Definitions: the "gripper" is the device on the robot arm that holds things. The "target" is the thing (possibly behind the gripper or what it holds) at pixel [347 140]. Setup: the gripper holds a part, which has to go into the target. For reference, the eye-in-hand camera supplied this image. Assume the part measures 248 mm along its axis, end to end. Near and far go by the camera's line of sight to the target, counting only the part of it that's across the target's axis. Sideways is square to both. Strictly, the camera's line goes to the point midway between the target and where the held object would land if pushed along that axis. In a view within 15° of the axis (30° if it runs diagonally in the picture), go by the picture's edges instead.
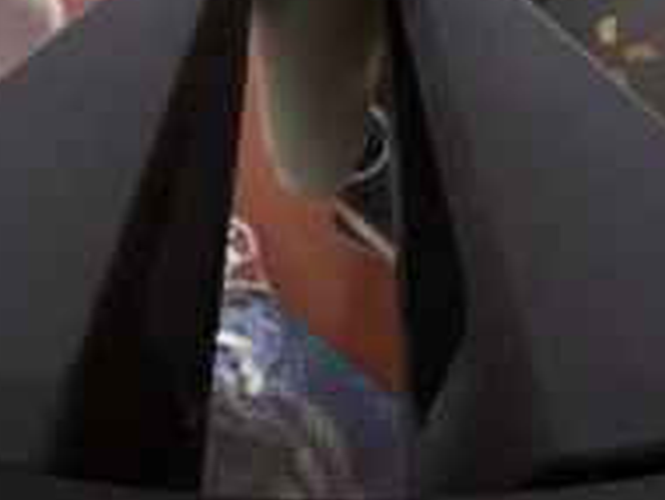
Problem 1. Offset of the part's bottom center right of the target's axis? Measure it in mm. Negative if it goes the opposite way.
-7.4
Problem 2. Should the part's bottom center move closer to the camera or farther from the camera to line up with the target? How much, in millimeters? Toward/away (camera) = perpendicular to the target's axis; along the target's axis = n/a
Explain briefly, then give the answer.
Bottom at [315, 167], target at [347, 140]
Gap along the axis ≈ 7.3 mm
Pushed straight in, it lands at [321, 178]
Its miss has a component of 25.2 px closer to the camera
Scale that way ≈ 4.82 px/mm
Offset = 25.2 / 4.82 = 5.2 mm
=> Farther, 5.2 mm
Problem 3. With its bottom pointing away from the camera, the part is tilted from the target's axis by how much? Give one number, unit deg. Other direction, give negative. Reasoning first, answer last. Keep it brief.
If it were straight, the part would be seen about 21° from end-on
It's seen about 18° from end-on
Its top leans 21 - 18 = 3° closer to the camera, so its bottom points farther from the camera
=> 3
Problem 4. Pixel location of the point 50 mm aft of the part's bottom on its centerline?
[317, 55]
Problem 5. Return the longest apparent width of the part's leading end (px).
76 px
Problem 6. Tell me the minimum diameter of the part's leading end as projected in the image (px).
68 px
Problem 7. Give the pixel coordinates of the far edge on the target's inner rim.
[333, 110]
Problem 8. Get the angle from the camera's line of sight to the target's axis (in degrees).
21°
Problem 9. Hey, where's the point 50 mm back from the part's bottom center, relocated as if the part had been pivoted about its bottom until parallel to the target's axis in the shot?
[257, 54]
